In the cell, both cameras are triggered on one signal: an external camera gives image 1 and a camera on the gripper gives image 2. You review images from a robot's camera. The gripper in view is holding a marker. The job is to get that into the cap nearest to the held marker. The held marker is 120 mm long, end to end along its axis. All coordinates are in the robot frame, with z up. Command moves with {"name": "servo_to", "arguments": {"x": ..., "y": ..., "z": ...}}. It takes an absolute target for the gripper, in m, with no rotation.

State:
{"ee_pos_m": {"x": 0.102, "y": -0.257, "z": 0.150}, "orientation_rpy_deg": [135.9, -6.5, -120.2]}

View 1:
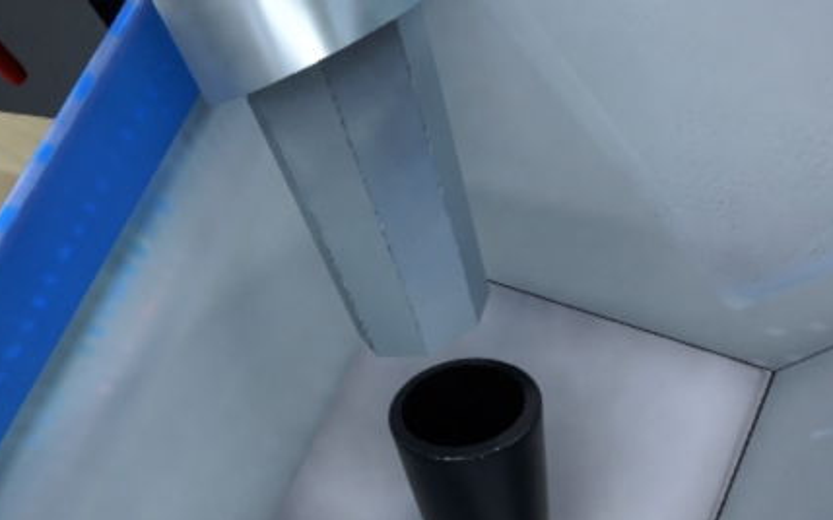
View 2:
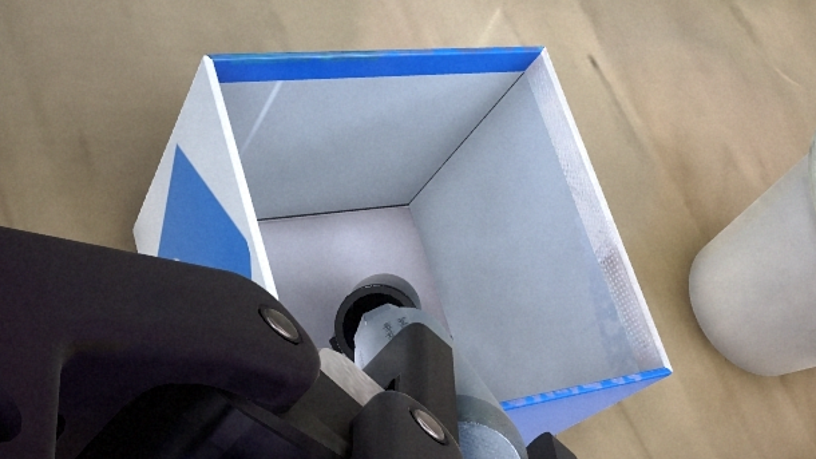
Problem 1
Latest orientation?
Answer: [135.9, -6.5, -120.2]

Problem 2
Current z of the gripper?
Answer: 0.150 m
